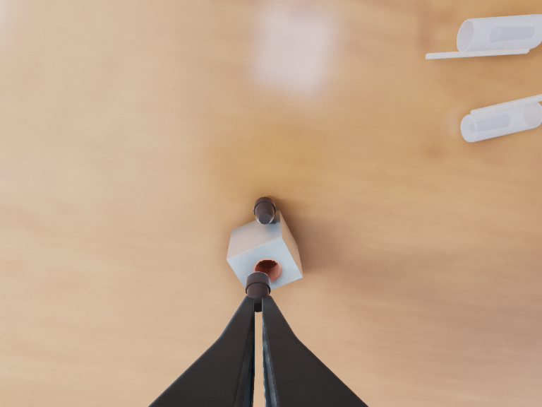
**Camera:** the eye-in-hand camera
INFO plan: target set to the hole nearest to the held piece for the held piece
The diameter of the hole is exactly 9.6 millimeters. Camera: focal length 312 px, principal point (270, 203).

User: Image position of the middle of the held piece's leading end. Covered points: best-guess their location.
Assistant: (258, 278)
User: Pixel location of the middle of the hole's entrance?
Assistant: (267, 270)
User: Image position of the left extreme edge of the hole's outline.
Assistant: (254, 270)
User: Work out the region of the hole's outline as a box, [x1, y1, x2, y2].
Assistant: [254, 259, 280, 280]
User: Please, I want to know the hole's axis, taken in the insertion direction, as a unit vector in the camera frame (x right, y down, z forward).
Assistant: [-0.02, -0.40, 0.92]
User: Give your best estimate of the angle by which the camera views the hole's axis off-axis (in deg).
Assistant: 36
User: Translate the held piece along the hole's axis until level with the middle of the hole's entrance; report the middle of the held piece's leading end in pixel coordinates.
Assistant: (258, 272)
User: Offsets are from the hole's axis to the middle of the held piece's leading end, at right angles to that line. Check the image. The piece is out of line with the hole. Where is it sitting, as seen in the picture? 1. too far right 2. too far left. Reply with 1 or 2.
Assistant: 2
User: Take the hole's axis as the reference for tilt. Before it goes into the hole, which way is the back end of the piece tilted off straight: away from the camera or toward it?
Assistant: The back end is tilted 10° away from the camera.
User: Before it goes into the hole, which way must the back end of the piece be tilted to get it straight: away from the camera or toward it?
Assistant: The back end must be tilted 10° toward the camera.
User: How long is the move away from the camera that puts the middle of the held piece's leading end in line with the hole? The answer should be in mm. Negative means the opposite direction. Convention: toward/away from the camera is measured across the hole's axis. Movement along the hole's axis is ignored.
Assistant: -0.8
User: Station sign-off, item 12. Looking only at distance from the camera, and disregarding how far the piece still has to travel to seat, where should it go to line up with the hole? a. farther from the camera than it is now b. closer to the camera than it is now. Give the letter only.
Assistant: b
